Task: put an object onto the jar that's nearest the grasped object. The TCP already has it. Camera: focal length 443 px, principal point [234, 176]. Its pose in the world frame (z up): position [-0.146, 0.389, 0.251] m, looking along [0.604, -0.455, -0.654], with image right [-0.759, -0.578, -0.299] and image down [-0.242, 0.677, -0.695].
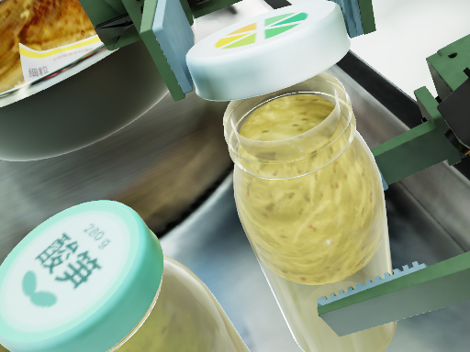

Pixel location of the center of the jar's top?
[281, 103]

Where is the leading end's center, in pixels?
[270, 66]

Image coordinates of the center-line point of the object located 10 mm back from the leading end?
[262, 36]

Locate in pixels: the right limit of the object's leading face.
[349, 41]

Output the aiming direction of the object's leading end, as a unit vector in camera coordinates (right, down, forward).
[0.31, 0.83, 0.46]

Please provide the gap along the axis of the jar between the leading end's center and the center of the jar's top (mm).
15.7

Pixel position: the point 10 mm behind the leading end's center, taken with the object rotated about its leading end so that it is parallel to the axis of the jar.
[263, 39]

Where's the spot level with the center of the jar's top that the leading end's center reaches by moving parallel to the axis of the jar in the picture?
[281, 104]

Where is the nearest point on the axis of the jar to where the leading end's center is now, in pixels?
[270, 65]

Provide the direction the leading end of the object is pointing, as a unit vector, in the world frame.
[-0.16, 0.18, -0.97]

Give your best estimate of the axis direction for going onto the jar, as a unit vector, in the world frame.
[0.00, 0.00, -1.00]

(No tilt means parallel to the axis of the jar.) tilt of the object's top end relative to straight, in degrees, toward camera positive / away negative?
-14°

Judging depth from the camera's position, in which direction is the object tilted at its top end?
Away from the camera's position
